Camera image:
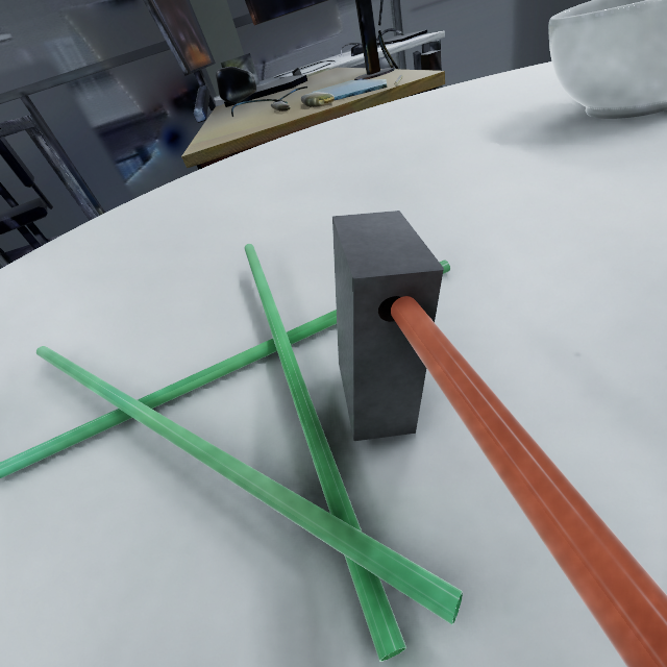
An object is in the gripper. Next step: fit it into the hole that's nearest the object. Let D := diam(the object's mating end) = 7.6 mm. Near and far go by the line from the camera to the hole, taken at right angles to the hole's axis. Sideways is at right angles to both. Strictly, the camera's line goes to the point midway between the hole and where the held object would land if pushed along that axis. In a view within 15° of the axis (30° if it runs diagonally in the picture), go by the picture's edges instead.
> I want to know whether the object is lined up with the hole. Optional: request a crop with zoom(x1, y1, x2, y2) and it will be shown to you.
zoom(320, 280, 440, 400)
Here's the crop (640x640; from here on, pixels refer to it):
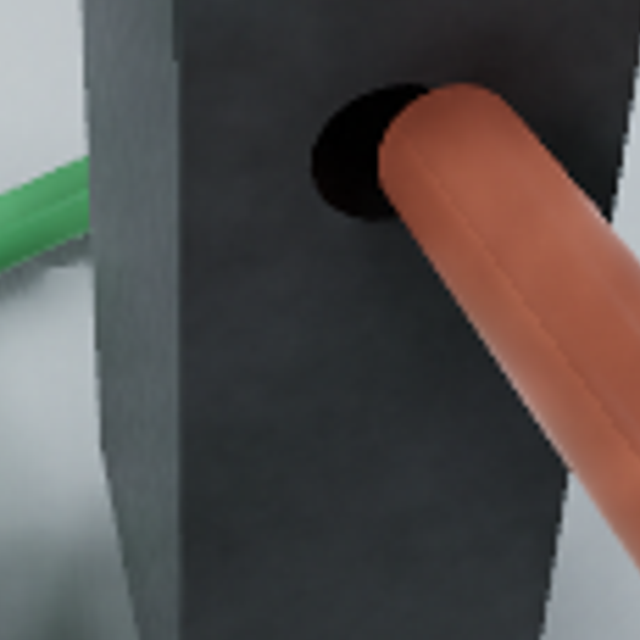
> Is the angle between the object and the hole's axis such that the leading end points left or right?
Left
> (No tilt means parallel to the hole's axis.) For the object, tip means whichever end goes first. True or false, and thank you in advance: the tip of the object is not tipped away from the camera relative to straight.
False
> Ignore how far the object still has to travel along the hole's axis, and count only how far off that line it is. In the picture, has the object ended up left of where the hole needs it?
No
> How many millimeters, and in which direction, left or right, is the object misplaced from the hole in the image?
3 mm, right
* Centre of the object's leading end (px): (448, 153)
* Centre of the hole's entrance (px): (391, 154)
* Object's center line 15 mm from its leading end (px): (567, 307)
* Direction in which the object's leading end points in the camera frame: [-0.18, -0.51, 0.84]
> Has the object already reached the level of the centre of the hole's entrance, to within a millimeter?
Yes
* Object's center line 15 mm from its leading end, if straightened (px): (541, 342)
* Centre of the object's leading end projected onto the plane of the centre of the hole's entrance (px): (444, 144)
